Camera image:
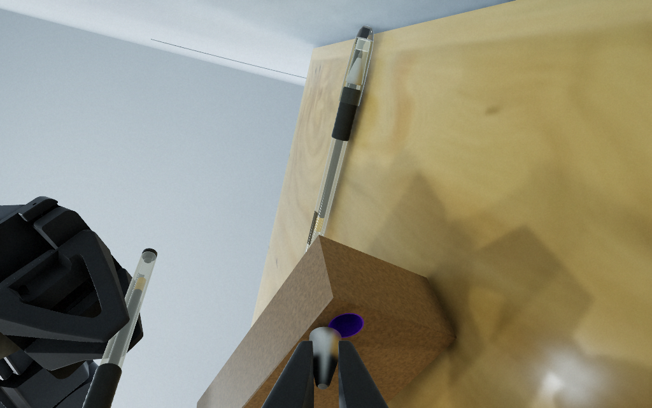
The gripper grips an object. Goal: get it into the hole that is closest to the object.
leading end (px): (325, 337)
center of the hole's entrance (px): (345, 325)
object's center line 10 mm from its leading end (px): (323, 370)
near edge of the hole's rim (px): (343, 314)
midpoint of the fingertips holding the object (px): (325, 359)
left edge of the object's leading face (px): (309, 338)
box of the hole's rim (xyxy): [329, 313, 362, 337]
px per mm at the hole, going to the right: 3.6
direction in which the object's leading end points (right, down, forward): [0.05, -0.55, 0.83]
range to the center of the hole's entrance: 11.9 cm
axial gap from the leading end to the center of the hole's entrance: 2 mm
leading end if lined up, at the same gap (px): (347, 330)
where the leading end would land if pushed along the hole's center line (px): (324, 332)

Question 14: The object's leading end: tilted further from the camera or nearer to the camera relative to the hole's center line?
further

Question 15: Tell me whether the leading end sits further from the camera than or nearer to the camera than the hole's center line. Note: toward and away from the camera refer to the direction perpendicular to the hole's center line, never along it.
further

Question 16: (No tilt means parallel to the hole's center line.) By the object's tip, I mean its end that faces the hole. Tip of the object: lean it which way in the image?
Left

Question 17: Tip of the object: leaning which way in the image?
Right
